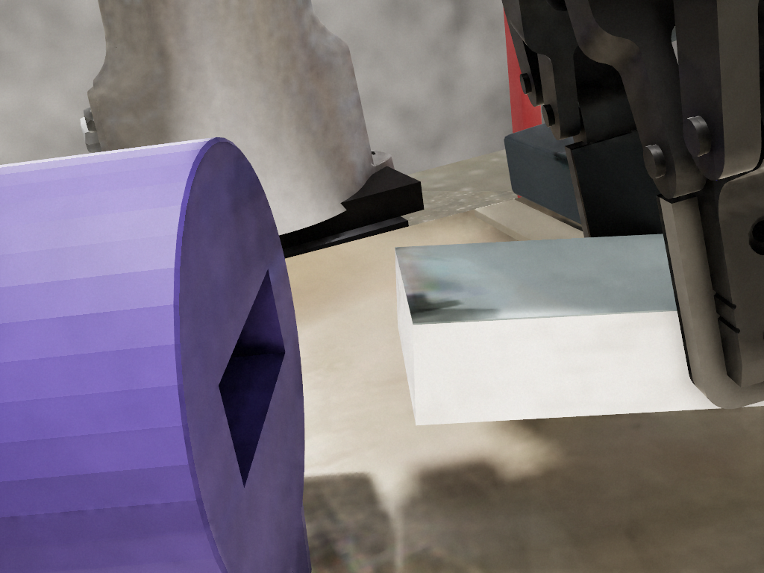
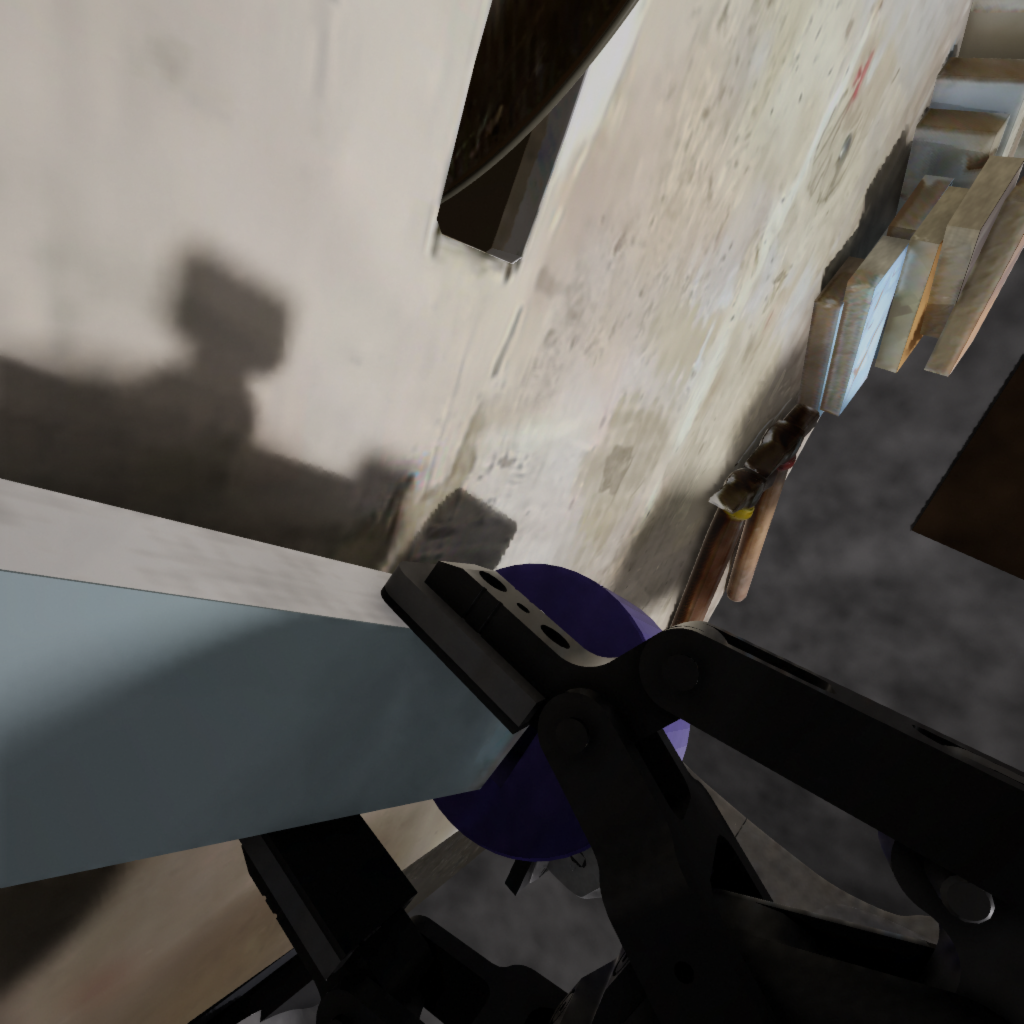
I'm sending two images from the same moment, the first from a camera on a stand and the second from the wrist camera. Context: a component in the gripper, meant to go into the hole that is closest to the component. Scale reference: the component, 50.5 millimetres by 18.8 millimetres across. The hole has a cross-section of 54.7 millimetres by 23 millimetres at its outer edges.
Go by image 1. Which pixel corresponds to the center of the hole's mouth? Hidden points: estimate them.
(257, 366)

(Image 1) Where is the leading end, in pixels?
(404, 324)

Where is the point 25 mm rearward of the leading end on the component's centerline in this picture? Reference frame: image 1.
(528, 318)

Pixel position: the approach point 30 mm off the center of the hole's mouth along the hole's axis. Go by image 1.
(394, 351)

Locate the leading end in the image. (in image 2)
(511, 698)

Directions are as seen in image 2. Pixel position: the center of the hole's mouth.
(520, 700)

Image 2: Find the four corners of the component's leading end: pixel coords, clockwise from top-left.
(541, 610), (584, 653), (480, 789), (446, 738)

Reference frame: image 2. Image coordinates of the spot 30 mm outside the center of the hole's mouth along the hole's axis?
(477, 699)

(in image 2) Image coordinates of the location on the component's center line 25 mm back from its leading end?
(455, 698)

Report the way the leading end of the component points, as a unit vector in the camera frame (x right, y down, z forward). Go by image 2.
[0.57, 0.27, 0.78]

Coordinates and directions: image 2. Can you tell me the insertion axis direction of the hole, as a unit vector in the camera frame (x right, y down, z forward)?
[0.45, 0.30, 0.84]

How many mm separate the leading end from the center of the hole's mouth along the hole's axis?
33.4 mm

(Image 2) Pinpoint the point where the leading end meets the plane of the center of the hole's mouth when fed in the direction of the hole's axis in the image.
(555, 699)

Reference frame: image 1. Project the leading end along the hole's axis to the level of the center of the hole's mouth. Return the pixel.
(240, 342)

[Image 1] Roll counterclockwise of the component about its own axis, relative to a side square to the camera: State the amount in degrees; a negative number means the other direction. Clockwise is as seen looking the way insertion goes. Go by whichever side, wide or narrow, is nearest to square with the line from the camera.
20

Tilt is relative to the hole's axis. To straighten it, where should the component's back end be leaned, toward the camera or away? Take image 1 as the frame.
It should be leaned toward the camera.

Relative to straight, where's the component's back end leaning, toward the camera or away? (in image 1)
It's leaning away from the camera.

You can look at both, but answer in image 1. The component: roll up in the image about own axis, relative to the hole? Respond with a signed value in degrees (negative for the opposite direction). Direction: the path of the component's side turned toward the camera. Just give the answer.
6

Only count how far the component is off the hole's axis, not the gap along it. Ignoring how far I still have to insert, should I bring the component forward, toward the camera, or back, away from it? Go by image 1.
I should bring it back.

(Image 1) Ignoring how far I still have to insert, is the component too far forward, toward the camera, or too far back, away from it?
It's too far forward.

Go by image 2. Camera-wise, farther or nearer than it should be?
Nearer

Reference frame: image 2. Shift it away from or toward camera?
Away

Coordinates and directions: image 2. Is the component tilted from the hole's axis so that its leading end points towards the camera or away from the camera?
towards
